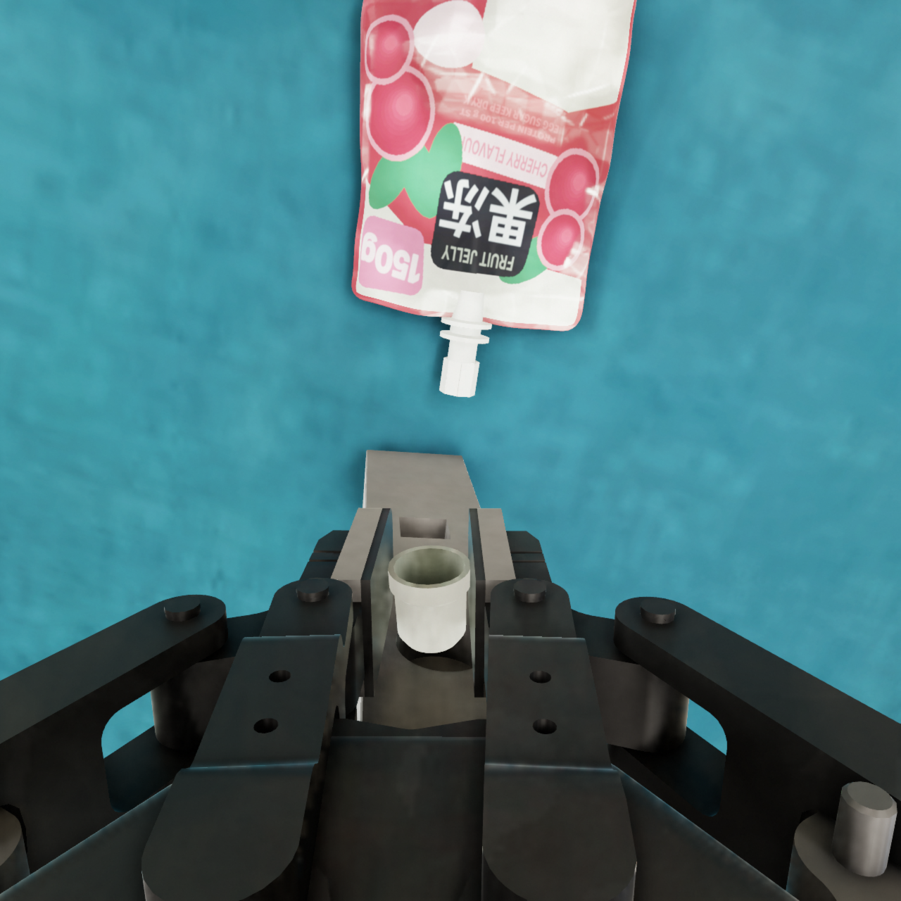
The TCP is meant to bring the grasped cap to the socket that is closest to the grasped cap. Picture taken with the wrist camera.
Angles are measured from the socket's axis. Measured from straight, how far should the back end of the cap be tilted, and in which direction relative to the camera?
4°, away from the camera
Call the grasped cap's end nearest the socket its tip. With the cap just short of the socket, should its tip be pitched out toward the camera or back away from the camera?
Out toward the camera
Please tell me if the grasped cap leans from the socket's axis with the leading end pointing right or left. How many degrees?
right, 6 deg
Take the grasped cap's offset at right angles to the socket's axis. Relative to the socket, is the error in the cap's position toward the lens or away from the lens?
Toward the lens
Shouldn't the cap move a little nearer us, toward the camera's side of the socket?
No
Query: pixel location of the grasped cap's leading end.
(432, 635)
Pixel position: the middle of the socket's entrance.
(443, 643)
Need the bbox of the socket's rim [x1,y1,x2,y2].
[396, 618, 490, 671]
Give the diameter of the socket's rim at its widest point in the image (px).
95 px
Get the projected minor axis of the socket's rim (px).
52 px
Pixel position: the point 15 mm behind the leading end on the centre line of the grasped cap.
(429, 573)
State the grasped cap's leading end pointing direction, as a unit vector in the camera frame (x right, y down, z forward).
[0.02, 0.93, 0.37]
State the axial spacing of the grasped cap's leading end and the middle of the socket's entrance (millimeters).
4.0 mm
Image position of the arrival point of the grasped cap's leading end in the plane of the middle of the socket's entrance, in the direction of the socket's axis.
(430, 652)
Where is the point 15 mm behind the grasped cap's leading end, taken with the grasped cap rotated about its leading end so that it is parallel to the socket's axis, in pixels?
(438, 571)
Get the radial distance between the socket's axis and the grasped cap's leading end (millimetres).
4.7 mm
